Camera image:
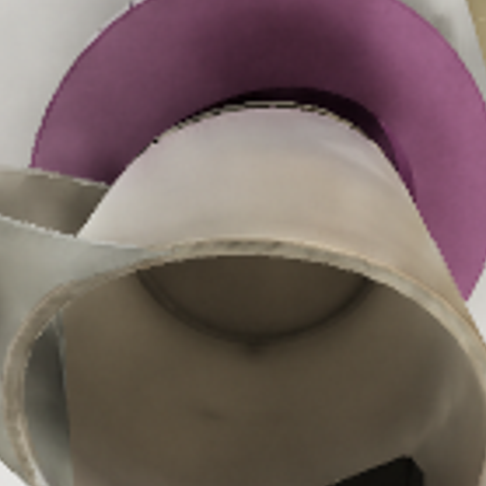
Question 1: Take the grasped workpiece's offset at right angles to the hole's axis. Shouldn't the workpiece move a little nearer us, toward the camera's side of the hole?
No
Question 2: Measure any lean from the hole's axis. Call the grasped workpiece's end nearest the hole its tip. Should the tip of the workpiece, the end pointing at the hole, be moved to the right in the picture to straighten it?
No
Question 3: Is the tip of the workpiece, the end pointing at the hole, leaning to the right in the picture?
Yes
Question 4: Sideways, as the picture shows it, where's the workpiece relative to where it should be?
Too far left
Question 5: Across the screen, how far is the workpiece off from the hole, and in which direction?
6 mm to the left
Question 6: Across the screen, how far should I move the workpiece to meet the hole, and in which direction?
6 mm to the right
